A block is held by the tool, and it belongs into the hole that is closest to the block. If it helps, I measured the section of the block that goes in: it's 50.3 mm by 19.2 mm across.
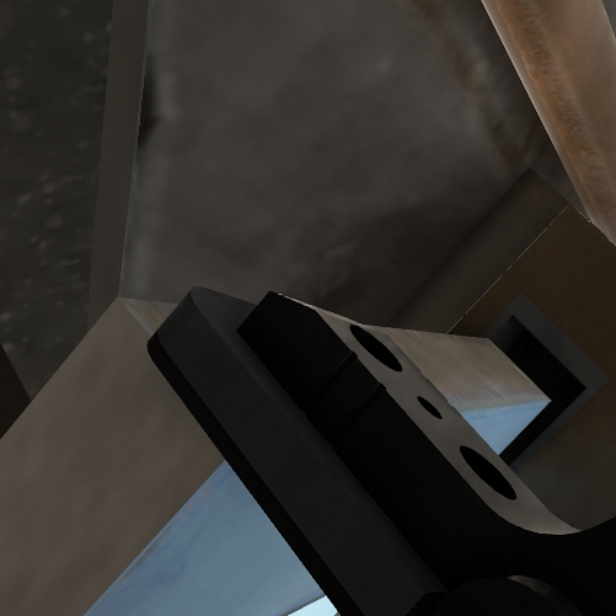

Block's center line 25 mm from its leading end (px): (407, 458)
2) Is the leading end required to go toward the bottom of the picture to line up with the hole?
No
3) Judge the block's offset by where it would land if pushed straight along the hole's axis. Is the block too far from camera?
Yes
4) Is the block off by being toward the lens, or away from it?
Away from the lens, 4 mm.
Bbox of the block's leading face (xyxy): [341, 339, 551, 560]
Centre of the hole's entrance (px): (466, 435)
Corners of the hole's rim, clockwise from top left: (513, 315), (586, 387), (420, 555), (354, 480)
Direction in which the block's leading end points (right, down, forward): [0.34, 0.09, 0.94]
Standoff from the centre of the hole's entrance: 8 mm
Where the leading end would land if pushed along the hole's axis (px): (453, 448)
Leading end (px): (443, 450)
